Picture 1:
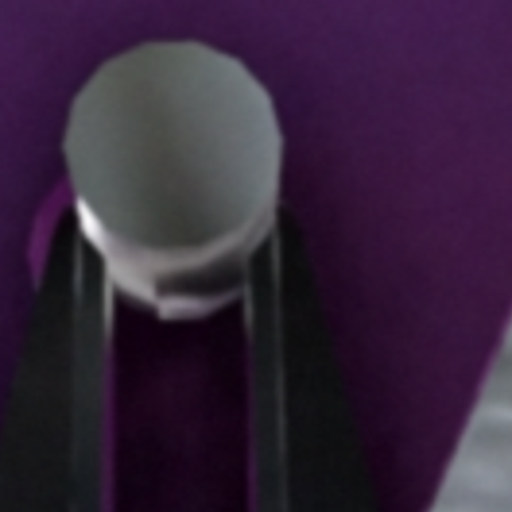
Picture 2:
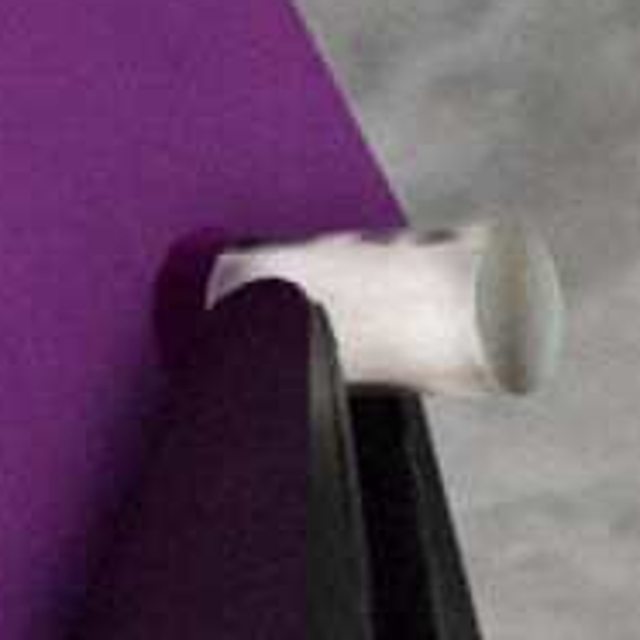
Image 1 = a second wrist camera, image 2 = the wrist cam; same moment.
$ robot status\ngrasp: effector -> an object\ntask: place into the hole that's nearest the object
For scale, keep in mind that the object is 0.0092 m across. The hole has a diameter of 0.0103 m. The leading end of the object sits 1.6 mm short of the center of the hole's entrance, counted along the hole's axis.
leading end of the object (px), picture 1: [179, 226]
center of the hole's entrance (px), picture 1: [133, 251]
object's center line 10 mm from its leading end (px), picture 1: [175, 183]
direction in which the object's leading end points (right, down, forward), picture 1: [0.04, 0.28, 0.96]
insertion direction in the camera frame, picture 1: [0.03, 0.27, 0.96]
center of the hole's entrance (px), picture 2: [208, 314]
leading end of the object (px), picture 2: [255, 313]
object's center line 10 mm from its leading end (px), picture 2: [397, 311]
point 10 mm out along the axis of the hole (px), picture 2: [350, 314]
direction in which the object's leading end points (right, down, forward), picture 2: [-0.74, 0.12, 0.66]
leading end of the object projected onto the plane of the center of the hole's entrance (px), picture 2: [234, 313]
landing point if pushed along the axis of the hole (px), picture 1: [179, 232]

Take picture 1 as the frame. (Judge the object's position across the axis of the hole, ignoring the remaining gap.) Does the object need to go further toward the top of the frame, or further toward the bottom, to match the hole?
Further toward the bottom

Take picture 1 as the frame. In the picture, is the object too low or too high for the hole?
It's too high in the picture.

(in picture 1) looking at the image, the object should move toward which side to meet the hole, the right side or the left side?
the left side

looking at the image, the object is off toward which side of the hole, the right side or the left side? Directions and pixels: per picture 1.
the right side
